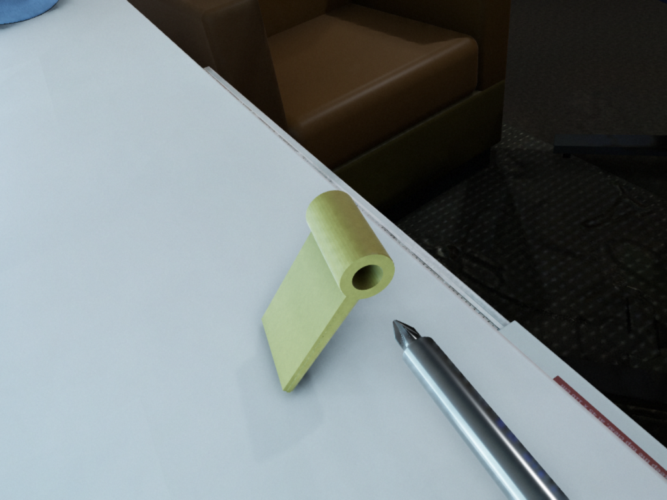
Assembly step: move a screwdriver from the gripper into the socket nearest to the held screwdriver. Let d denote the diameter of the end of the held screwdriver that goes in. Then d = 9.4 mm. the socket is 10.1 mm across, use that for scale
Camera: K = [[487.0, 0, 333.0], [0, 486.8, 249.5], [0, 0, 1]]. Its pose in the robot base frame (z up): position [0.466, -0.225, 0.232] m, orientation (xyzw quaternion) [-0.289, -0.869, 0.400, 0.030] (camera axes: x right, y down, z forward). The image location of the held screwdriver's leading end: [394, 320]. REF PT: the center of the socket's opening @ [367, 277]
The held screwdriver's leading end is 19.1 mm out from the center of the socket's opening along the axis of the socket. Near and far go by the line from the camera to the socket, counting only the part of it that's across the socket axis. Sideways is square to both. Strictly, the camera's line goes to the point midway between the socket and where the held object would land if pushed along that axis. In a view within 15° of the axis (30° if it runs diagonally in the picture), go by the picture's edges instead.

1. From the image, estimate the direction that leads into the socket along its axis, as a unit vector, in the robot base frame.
[-0.23, -0.97, 0.00]

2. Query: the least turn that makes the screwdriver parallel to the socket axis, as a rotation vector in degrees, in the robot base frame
[-1, 0, -7]

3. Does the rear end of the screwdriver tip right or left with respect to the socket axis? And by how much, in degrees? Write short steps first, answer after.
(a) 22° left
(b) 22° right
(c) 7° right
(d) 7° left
Leading end at [394, 320]
30 mm back along its center line: [463, 406]
If it were straight, that would be at [448, 415]
The difference has a component of 17.1 px right
At about 4.4 px/mm, that's 17.1 / 4.4 = 3.9 mm
Its rear end leans asin(3.9 / 30) = 7° that way, so its leading end points left
Answer: c

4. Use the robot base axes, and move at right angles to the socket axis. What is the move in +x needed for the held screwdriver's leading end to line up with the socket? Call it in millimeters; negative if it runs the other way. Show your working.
Move right ≈ -0.5 mm, along [-0.95, 0.22, 0.22]
Move away from the camera ≈ 0.7 mm, along [-0.22, 0.05, -0.97]
x: -0.5 × -0.95 + 0.7 × -0.22 = 0.3 mm
Answer: +0.3

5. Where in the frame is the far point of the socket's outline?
[373, 287]

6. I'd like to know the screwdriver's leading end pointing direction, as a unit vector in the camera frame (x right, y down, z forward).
[-0.44, -0.55, 0.71]

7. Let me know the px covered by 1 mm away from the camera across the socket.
2.2

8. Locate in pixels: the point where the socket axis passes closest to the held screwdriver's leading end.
[393, 323]

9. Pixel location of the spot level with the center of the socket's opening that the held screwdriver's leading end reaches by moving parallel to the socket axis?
[368, 275]
